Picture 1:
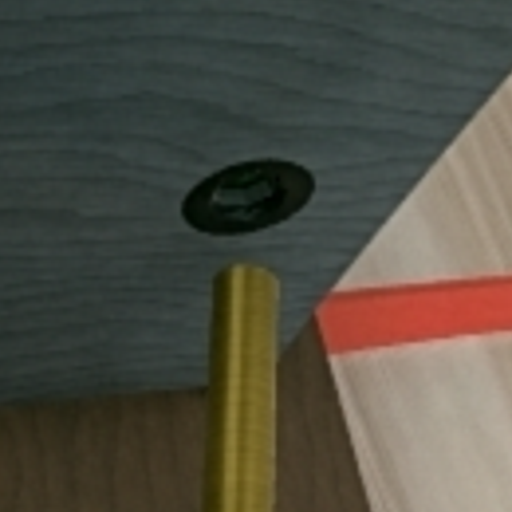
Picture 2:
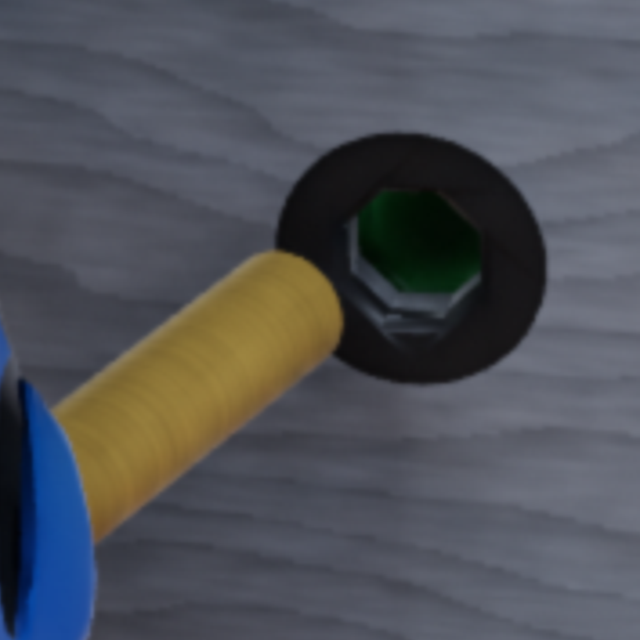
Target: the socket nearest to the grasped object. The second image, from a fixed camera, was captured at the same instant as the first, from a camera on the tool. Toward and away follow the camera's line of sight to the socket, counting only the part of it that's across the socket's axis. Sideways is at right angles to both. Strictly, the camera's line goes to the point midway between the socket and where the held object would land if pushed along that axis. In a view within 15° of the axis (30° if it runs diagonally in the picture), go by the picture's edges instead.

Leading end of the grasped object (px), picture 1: (245, 280)
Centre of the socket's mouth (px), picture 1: (248, 197)
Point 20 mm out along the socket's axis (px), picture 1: (281, 327)
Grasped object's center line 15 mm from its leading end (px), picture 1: (241, 384)
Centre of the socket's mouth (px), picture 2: (412, 258)
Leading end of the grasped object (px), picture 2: (290, 306)
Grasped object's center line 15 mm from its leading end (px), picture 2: (177, 395)
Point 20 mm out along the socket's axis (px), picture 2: (346, 387)
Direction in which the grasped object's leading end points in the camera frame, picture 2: [0.38, -0.37, 0.84]
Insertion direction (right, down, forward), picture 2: [0.14, -0.42, 0.90]
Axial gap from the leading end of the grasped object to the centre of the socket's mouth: 14.7 mm
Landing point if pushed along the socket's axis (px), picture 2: (340, 214)
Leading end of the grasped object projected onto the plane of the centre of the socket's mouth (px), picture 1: (222, 184)
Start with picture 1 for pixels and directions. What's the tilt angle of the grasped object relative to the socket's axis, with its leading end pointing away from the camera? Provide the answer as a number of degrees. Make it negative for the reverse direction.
8
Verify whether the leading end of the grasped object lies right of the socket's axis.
No
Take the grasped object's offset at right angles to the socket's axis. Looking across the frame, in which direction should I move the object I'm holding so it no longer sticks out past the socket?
To the right.
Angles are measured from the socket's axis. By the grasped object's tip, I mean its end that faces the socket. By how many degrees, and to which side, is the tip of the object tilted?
12° to the right
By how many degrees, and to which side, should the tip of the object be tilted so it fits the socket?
12° to the left
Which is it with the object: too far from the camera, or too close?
Too close to the camera, 4.7 mm.
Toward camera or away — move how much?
4.7 mm away from the camera.
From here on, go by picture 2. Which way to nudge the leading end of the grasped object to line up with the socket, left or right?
Right
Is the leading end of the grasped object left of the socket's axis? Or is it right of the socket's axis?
Left
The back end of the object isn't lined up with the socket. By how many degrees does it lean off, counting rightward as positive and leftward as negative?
-14°
